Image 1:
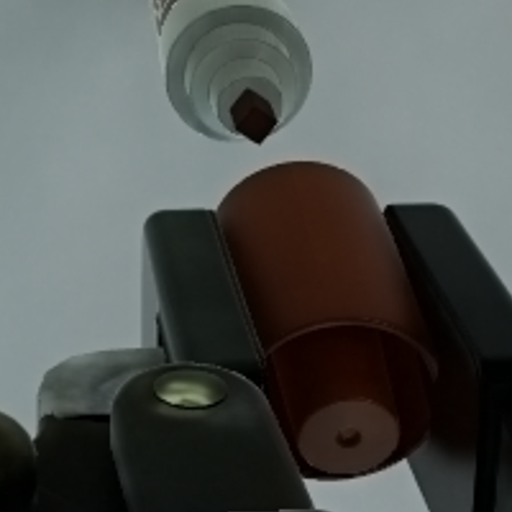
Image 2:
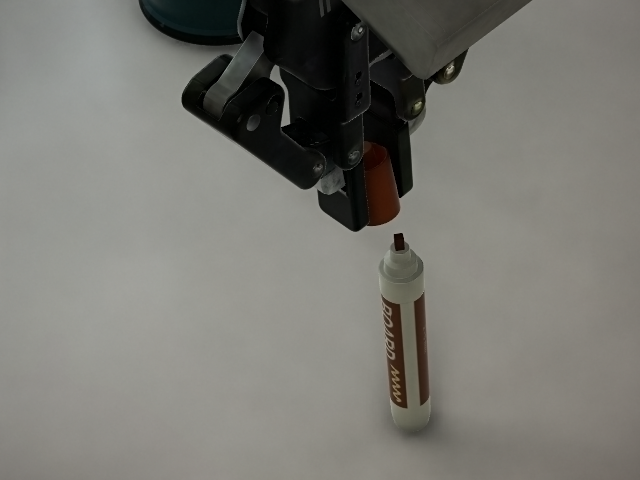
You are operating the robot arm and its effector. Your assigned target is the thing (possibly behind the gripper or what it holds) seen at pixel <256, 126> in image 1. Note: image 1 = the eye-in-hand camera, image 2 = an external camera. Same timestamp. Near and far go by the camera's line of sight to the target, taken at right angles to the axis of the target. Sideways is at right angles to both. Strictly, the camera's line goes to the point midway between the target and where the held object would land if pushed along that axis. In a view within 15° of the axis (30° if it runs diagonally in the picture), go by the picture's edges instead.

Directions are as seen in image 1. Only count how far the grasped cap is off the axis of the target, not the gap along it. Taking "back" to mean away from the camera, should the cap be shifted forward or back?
forward
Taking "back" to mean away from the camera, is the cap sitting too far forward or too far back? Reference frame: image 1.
too far back
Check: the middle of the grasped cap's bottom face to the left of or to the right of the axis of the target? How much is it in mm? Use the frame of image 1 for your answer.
0.2 mm right
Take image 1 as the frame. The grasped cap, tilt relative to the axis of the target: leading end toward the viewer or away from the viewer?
Toward
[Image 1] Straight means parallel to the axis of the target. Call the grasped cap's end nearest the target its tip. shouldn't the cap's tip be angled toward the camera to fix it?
no
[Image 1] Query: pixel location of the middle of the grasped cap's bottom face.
[295, 231]
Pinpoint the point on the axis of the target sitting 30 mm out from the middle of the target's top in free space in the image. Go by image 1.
[298, 243]
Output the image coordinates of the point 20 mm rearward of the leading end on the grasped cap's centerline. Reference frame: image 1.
[328, 359]
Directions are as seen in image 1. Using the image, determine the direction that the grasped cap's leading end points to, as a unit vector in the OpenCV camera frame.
[-0.01, -0.46, 0.89]
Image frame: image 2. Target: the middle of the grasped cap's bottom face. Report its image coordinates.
[377, 211]
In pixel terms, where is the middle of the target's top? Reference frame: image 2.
[398, 236]
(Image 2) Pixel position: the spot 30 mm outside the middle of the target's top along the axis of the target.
[394, 179]
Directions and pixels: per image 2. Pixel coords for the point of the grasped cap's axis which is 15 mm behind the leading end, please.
[368, 180]
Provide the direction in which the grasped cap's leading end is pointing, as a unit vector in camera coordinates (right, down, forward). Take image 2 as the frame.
[0.23, 0.77, 0.59]
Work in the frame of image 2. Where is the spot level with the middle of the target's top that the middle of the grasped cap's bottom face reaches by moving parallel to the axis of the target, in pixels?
[379, 230]
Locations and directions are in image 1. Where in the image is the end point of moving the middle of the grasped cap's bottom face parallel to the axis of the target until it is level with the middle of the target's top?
[281, 191]
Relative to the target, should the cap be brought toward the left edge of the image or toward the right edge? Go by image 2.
It should be brought toward the right edge.
